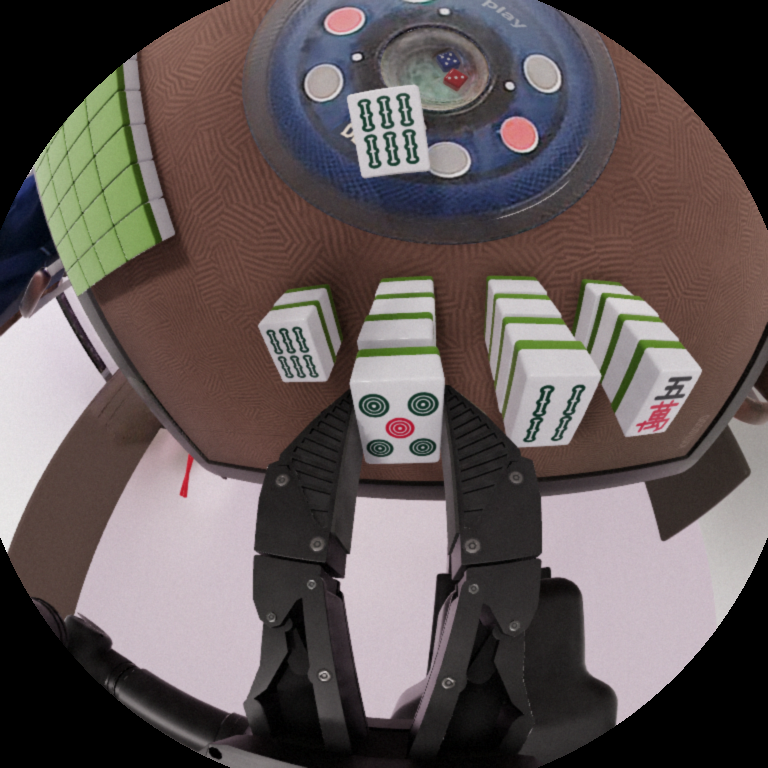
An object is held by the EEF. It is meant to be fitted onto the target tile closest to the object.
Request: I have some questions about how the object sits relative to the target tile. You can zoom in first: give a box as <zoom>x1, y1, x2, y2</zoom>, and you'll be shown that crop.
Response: <zoom>310, 320, 460, 470</zoom>
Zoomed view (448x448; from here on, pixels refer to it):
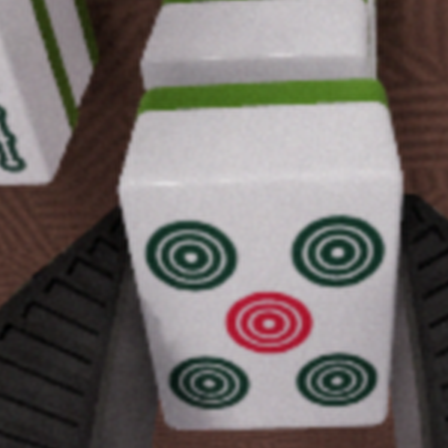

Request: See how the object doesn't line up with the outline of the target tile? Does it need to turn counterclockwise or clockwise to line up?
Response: counterclockwise

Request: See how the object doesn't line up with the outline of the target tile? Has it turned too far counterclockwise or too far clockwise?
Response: clockwise

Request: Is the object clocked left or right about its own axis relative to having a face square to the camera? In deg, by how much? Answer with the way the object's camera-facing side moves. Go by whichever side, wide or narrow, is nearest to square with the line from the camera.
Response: 4 degrees left

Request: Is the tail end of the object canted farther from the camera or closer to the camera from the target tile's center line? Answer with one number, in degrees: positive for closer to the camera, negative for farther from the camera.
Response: 7

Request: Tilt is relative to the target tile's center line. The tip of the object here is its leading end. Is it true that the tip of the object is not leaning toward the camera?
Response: Yes

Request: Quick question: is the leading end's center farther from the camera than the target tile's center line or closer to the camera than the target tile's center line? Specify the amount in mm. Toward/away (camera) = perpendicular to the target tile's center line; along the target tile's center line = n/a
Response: 0.4 mm closer

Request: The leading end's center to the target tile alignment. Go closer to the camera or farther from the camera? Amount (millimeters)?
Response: 0.4 mm farther

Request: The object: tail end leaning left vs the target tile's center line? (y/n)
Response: No

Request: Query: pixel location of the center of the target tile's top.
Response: [265, 177]

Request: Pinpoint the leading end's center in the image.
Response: [270, 213]

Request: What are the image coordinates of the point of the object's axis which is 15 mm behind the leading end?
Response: [269, 275]

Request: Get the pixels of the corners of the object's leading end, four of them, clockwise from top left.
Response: [140, 84], [384, 73], [376, 319], [178, 324]

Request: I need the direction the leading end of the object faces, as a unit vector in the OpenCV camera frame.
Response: [0.06, -0.59, 0.81]

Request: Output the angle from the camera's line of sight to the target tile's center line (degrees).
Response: 42

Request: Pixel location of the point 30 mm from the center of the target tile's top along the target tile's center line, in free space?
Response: [245, 315]

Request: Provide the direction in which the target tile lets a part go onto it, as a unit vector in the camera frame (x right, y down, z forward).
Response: [0.14, -0.68, 0.72]

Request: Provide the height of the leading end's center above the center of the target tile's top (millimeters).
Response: 9.0

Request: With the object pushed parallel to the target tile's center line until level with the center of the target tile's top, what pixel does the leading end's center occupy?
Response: [275, 176]

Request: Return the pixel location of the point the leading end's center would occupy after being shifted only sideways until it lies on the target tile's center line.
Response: [260, 214]
